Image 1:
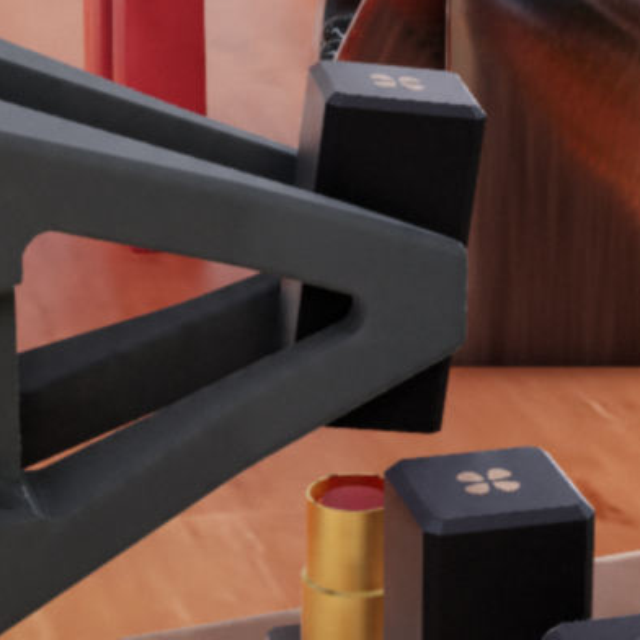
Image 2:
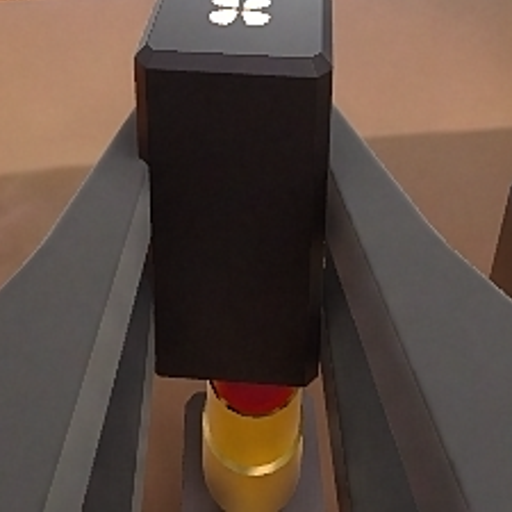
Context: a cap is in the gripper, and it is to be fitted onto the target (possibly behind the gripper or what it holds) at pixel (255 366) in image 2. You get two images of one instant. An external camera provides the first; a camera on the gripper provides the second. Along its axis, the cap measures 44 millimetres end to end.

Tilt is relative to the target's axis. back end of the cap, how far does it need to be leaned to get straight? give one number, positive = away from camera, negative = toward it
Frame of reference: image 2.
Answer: -7.4°
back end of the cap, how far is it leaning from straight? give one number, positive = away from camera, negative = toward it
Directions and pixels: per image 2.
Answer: +7.4°
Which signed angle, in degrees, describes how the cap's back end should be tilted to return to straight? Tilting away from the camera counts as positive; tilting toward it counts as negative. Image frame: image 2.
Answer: -7.4°
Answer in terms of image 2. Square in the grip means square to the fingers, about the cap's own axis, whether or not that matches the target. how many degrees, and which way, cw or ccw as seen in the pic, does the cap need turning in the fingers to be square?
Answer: 7.1° ccw
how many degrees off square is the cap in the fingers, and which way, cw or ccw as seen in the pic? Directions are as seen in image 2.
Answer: 7.1° cw
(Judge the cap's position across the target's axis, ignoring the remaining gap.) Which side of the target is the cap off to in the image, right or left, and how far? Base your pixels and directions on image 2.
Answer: Left, 2 mm
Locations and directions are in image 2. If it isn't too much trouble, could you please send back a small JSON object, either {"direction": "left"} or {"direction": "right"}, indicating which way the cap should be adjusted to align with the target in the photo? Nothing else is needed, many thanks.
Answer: {"direction": "right"}
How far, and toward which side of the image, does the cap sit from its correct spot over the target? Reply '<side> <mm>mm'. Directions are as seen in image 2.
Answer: left 2mm
